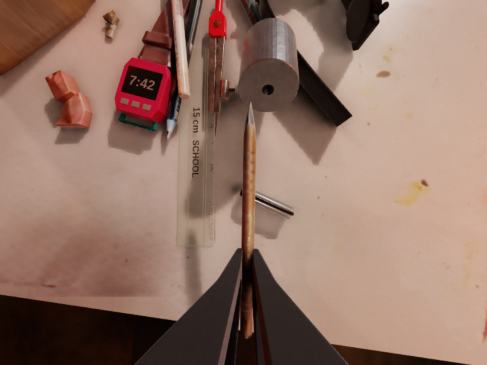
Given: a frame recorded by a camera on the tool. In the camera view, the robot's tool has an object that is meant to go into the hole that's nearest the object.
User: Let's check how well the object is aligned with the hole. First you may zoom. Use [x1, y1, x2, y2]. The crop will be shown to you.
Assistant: [210, 60, 330, 180]
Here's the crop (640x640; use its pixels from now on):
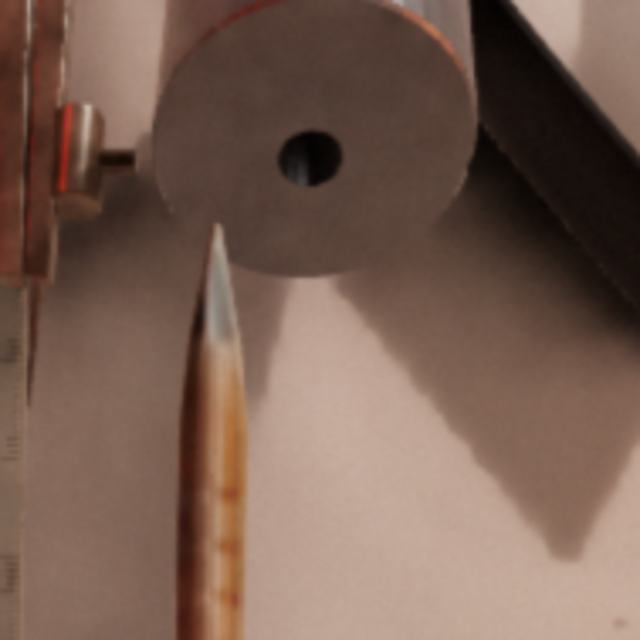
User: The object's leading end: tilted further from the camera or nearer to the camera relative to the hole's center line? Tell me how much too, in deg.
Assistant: 26.0 degrees nearer
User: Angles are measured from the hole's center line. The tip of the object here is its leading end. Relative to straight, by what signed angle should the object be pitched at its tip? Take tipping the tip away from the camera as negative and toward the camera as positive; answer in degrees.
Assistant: -26.0°
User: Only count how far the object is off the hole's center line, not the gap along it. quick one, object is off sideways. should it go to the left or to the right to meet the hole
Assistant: to the right
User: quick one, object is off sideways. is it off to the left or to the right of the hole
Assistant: to the left
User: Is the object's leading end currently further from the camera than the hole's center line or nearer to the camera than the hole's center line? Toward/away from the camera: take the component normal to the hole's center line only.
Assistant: nearer
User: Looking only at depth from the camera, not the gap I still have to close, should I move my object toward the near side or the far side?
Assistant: Toward the far side.
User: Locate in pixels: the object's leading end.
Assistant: (216, 225)
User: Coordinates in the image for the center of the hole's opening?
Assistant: (310, 159)
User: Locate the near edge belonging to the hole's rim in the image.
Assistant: (312, 130)
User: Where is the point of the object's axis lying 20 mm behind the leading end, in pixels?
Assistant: (212, 423)
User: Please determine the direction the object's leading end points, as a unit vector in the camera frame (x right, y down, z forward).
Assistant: [0.02, -1.00, -0.07]
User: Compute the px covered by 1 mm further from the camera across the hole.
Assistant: 7.8
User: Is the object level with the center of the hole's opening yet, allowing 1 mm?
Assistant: no
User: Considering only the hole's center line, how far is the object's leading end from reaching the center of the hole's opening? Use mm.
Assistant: 15.1 mm
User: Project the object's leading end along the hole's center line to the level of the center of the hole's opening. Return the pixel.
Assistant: (223, 121)
